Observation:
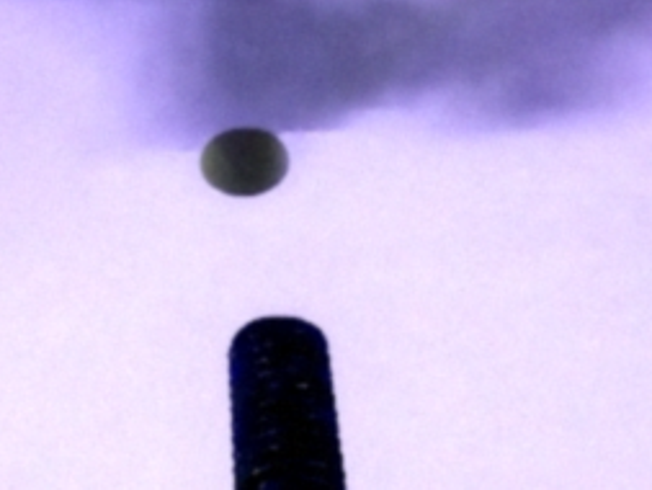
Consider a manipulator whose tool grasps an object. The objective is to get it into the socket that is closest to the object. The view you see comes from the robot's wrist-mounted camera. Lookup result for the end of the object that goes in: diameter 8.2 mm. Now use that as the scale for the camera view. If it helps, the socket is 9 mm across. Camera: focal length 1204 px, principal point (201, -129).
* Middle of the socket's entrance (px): (244, 163)
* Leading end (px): (277, 345)
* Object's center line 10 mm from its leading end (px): (285, 455)
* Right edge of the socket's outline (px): (289, 160)
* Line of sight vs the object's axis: 50°
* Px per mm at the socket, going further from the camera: 7.5
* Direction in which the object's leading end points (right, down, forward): [0.00, -0.48, 0.88]
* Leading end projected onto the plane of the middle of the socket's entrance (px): (259, 140)
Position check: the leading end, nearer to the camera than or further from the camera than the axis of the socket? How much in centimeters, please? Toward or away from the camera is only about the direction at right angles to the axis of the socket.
Nearer, 0.3 cm
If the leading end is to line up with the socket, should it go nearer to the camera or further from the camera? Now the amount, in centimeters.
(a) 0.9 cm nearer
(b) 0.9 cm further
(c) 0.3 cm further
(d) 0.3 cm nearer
c
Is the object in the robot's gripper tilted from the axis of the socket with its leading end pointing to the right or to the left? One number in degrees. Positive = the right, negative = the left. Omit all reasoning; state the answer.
1
